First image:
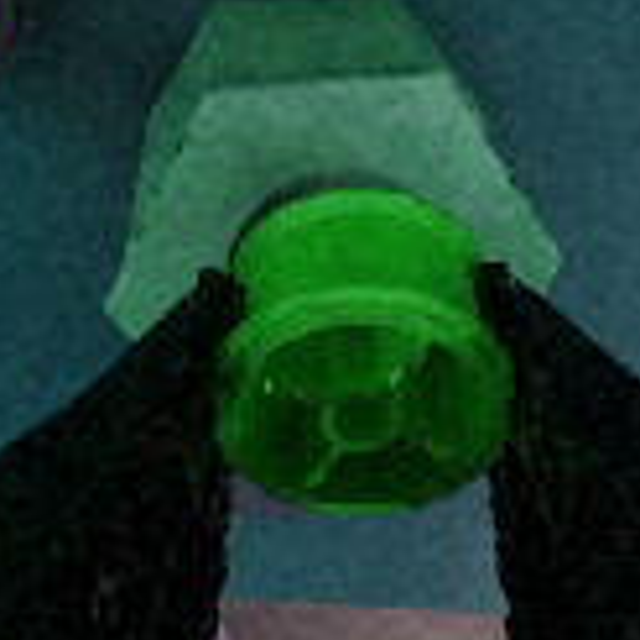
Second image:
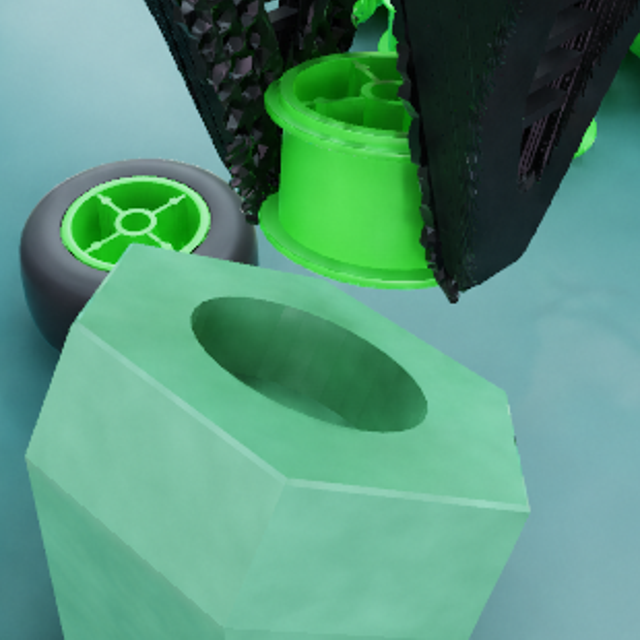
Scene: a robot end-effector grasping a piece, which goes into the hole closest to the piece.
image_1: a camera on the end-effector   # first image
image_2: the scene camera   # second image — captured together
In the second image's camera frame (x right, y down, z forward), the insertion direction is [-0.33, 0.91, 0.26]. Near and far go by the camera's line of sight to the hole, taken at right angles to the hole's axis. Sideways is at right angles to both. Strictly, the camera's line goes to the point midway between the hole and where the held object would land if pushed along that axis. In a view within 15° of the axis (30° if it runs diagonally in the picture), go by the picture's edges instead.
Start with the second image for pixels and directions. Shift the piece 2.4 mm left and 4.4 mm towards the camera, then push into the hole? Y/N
No. Swing the piece's rear end 15° right and 13° away from the camera, pivoting on its leading end. Then make that move, and slide it straight in.
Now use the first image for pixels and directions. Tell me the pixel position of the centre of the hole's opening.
x=341, y=282
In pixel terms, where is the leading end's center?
x=359, y=294
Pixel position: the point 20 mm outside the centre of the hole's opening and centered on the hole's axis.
x=359, y=331
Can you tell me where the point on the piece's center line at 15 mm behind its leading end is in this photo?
x=360, y=377
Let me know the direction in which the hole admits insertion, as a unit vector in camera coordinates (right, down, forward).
[-0.13, -0.21, 0.97]
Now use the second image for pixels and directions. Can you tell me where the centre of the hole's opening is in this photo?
x=309, y=359
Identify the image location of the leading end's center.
x=380, y=234
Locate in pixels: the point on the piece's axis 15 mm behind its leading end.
x=389, y=137
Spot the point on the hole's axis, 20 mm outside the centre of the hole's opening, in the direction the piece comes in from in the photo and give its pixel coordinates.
x=361, y=234
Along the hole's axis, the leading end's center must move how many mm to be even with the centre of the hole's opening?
19.9 mm
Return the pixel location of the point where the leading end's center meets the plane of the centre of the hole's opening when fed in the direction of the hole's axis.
x=329, y=355
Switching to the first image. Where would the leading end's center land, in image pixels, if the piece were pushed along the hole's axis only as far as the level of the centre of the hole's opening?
x=341, y=251
